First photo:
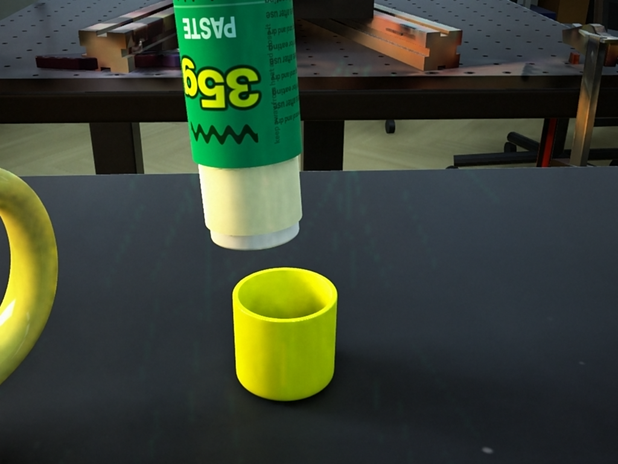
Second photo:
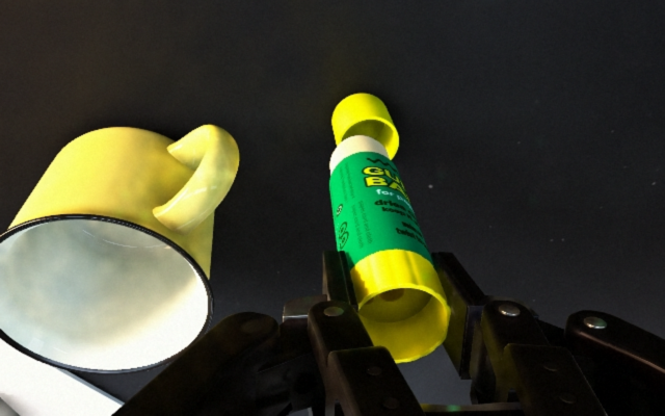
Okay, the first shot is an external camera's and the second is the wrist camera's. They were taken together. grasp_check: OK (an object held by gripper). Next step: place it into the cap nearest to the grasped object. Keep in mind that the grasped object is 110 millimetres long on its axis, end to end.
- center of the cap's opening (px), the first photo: [284, 293]
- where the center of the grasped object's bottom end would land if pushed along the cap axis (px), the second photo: [353, 140]
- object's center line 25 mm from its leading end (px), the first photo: [247, 148]

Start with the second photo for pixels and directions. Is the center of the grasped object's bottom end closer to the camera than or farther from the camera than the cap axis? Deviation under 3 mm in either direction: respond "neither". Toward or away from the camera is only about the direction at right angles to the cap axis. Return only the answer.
closer

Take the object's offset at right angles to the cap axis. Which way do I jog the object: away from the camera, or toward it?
away
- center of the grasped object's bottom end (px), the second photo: [358, 159]

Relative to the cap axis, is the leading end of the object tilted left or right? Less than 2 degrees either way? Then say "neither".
neither

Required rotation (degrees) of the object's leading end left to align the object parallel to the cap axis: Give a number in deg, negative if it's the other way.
0.7
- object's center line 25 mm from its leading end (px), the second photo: [364, 185]
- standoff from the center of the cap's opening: 18.7 mm

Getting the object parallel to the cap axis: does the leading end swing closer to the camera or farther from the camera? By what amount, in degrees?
6.7 degrees closer
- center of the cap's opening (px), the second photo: [368, 144]
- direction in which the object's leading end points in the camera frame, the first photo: [0.06, 0.93, 0.36]
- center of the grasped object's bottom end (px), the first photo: [255, 234]
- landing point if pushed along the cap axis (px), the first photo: [257, 291]

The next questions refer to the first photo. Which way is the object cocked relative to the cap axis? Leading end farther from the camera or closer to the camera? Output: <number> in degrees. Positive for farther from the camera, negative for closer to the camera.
-5.5
